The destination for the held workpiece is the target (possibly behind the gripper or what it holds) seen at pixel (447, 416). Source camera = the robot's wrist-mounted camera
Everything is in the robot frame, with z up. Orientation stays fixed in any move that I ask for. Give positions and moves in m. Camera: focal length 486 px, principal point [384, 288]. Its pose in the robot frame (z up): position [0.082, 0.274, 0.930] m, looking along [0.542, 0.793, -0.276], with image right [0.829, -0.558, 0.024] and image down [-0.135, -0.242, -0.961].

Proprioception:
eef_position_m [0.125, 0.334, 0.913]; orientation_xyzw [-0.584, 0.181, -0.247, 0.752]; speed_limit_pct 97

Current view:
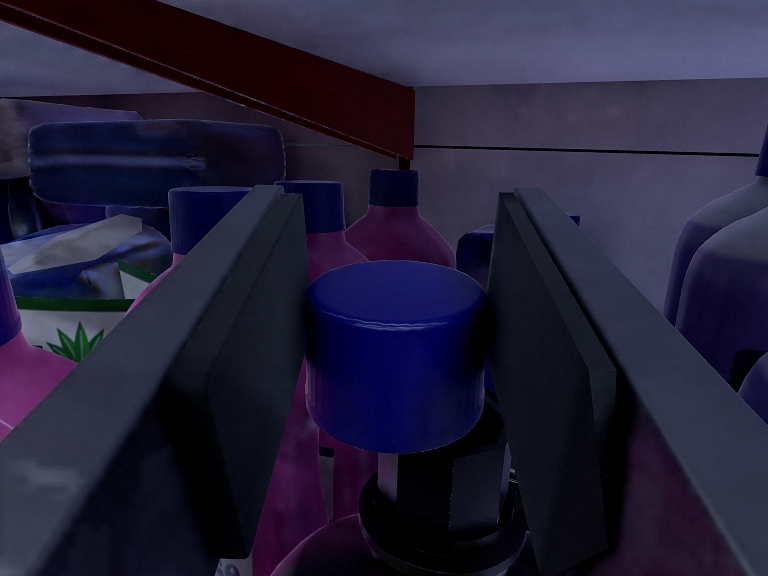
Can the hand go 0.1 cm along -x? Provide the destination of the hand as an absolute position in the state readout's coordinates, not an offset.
[0.124, 0.334, 0.913]
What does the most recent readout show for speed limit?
97%
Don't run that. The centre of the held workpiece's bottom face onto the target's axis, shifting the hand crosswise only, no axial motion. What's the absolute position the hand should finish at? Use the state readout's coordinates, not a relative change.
[0.134, 0.331, 0.913]
